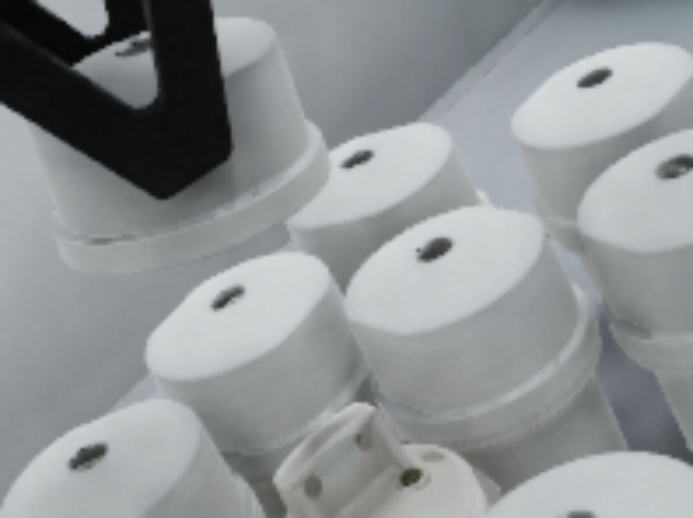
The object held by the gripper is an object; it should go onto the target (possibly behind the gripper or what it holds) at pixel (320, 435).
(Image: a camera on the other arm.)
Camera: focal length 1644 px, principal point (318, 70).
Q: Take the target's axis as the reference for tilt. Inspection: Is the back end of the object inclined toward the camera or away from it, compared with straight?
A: The back end is inclined 1.9° away from the camera.
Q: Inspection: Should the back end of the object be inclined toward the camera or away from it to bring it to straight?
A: The back end should be inclined 1.9° toward the camera.
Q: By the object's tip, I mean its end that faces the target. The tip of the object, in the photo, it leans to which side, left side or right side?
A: left
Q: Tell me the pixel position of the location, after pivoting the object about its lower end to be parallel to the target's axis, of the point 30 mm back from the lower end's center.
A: (120, 64)
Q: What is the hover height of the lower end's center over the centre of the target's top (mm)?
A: 52 mm
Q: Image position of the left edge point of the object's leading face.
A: (61, 257)
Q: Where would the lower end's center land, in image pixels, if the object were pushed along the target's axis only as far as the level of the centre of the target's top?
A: (317, 431)
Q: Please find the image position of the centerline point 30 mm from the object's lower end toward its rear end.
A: (142, 52)
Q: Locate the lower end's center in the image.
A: (196, 206)
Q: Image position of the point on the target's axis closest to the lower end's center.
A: (199, 210)
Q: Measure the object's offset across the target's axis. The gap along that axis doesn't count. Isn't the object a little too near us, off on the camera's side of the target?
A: No
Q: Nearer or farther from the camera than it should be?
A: farther
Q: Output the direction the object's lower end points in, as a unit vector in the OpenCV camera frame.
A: [0.29, 0.91, 0.29]
